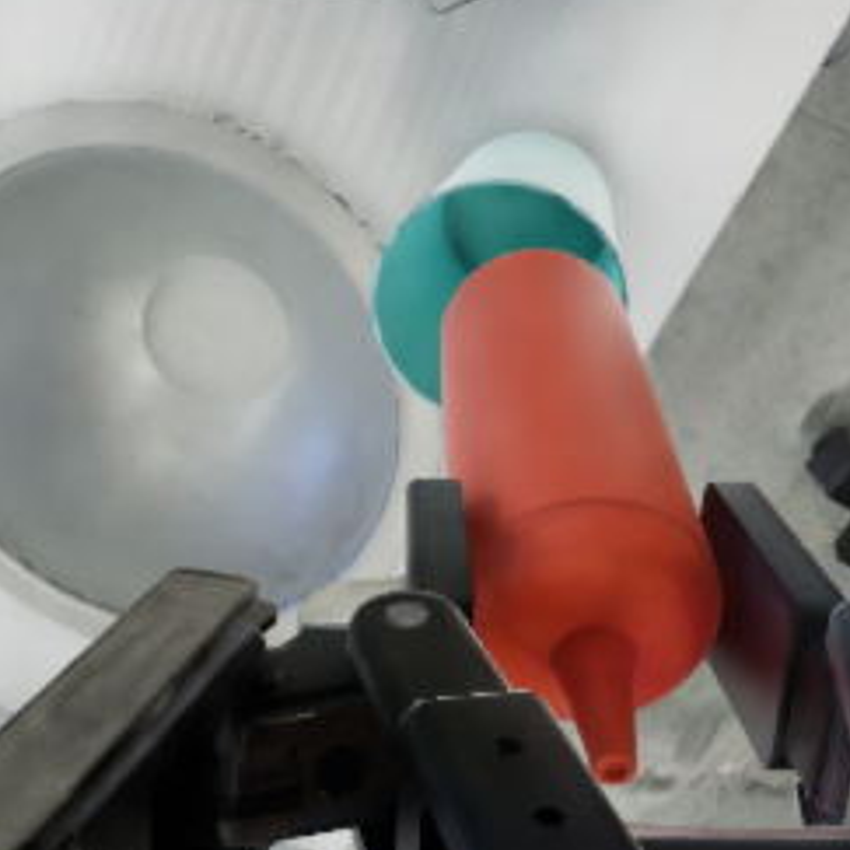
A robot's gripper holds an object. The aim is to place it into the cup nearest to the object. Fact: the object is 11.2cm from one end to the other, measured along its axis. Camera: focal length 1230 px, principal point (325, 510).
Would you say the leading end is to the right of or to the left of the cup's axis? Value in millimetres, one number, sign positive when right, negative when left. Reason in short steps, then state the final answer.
Leading end at (532, 333), cup at (496, 308)
Gap along the axis ≈ 5.1 mm
Pushed straight in, it lands at (534, 323)
Its miss has a component of 41.3 px right
Scale that way ≈ 5.29 px/mm
Offset = 41.3 / 5.29 = 7.8 mm
Answer: 7.8
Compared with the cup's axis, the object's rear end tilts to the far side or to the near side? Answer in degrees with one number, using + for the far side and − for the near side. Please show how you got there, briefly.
Leading end at (532, 333)
50 mm back along its center line: (559, 474)
If it were straight, that would be at (505, 446)
The difference has a component of 15.5 px to the far side
At about 5.93 px/mm, that's 15.5 / 5.93 = 2.6 mm
Its rear end leans asin(2.6 / 50) = 3° that way, so its leading end points to the near side
Answer: 3
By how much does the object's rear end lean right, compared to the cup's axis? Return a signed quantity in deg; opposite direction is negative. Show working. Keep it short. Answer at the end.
Leading end at (532, 333)
50 mm back along its center line: (559, 474)
If it were straight, that would be at (505, 446)
The difference has a component of 60.2 px right
At about 6.64 px/mm, that's 60.2 / 6.64 = 9.1 mm
Its rear end leans asin(9.1 / 50) = 10° that way, so its leading end points left
Answer: 10
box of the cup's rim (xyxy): [375, 184, 622, 420]
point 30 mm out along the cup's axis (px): (477, 366)
